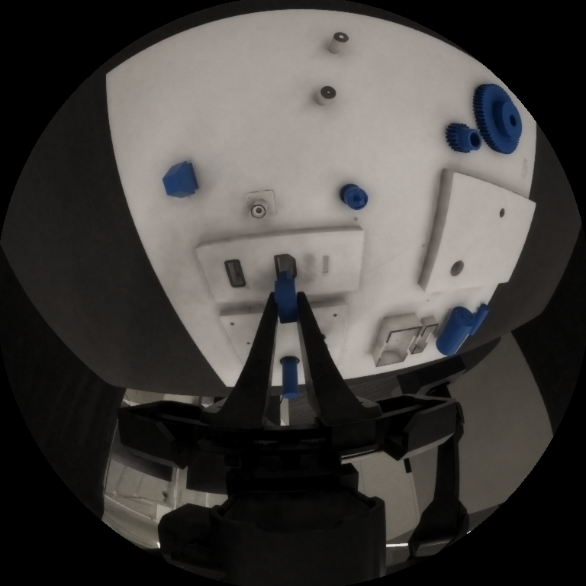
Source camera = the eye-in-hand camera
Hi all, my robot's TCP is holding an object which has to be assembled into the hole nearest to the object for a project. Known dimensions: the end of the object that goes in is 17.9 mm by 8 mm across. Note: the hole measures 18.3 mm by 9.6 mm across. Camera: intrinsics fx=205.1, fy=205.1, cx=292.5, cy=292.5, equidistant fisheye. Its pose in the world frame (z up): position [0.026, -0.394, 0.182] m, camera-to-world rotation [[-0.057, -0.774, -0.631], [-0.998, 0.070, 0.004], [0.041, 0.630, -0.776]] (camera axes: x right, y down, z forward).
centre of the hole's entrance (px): (286, 268)
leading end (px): (286, 282)
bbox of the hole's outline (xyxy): [277, 257, 293, 279]
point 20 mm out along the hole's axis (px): (286, 285)
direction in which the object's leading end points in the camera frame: [-0.05, -0.63, 0.78]
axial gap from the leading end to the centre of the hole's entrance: 9 mm
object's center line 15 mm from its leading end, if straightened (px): (286, 296)
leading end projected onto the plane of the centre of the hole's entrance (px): (286, 275)
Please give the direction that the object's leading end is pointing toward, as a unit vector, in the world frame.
[0.00, 0.01, -1.00]
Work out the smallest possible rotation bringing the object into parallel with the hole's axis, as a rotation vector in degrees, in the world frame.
[-1, 0, 0]
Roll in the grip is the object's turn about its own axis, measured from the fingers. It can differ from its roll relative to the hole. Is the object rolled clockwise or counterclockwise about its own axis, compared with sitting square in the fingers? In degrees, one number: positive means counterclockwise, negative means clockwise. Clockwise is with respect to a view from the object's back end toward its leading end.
+8
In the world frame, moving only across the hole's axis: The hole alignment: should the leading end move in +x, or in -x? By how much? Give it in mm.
6 mm +x
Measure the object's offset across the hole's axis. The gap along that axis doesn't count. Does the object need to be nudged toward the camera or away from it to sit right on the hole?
Toward it
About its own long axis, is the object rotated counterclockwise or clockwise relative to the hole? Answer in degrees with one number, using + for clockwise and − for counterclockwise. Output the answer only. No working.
-1
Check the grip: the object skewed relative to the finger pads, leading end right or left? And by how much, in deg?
0°
